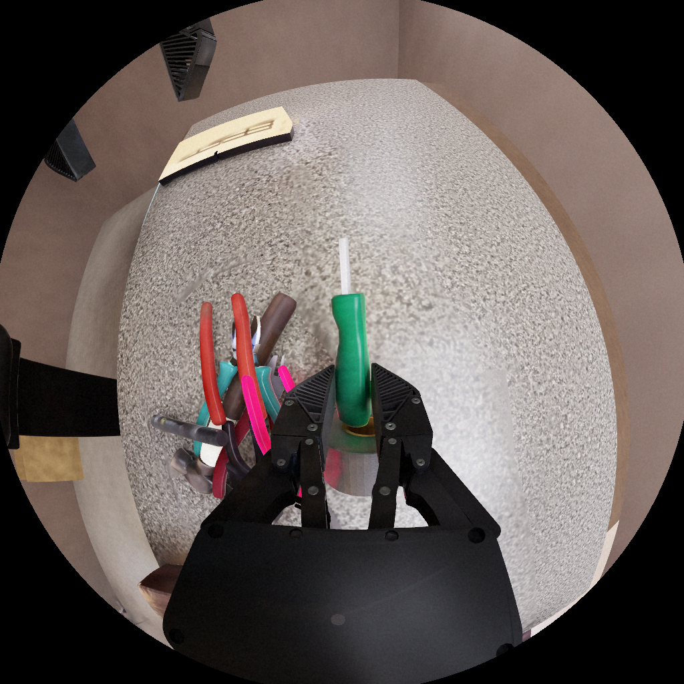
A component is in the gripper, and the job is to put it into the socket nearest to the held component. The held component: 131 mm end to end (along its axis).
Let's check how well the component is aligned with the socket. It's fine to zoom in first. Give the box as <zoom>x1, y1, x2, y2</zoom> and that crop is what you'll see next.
<zoom>280, 310, 430, 460</zoom>
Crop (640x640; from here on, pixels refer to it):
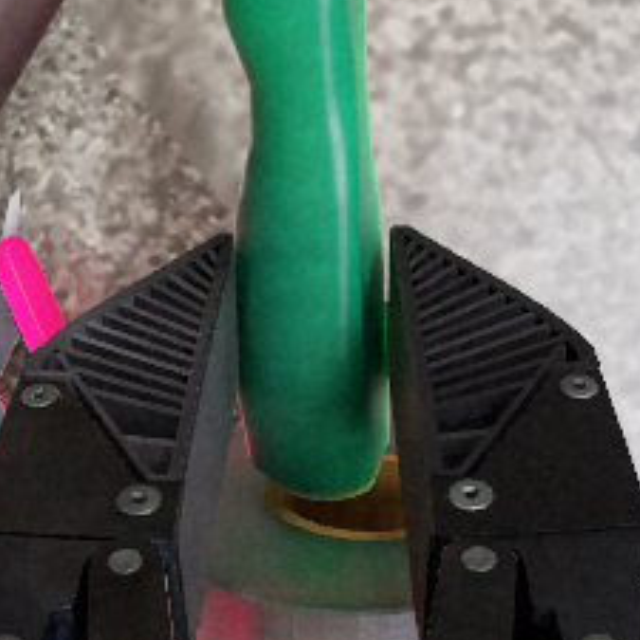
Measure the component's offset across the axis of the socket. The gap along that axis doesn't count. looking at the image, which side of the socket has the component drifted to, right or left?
left
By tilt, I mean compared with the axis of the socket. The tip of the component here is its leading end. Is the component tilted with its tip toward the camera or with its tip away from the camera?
It's tilted 4° with its tip away from the camera.
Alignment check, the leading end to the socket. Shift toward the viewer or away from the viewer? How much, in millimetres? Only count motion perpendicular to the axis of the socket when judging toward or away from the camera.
0.2 mm toward
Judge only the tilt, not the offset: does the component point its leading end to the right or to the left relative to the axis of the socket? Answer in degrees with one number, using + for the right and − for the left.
0
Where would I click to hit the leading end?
(326, 484)
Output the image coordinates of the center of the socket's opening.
(363, 493)
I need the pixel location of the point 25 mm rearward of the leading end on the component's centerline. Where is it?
(319, 357)
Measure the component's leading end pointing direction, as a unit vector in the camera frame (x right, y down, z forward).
[0.07, 0.97, 0.22]
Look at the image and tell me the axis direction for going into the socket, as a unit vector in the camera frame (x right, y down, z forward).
[0.06, 0.99, 0.16]
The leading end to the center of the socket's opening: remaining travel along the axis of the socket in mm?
2.1 mm
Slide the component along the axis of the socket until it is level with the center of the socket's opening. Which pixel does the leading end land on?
(326, 494)
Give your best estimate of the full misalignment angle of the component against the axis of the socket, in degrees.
4
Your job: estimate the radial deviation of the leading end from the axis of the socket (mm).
6.5
